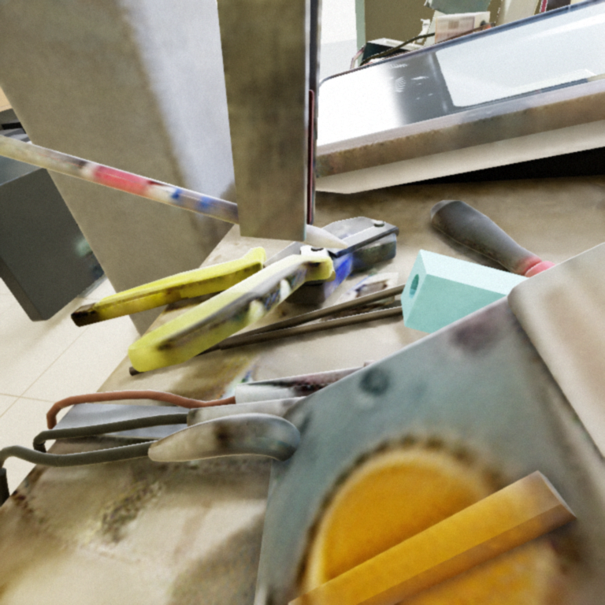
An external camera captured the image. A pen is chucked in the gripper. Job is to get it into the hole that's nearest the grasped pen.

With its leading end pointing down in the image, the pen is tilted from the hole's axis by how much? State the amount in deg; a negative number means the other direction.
1

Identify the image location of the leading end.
[347, 246]

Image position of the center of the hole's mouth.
[413, 286]

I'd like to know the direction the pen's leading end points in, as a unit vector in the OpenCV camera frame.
[0.96, 0.28, -0.02]

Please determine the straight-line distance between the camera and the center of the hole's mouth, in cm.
14.3 cm

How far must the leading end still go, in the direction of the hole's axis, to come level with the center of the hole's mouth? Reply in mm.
26.7 mm

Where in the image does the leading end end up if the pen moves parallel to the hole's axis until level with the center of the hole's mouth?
[420, 265]
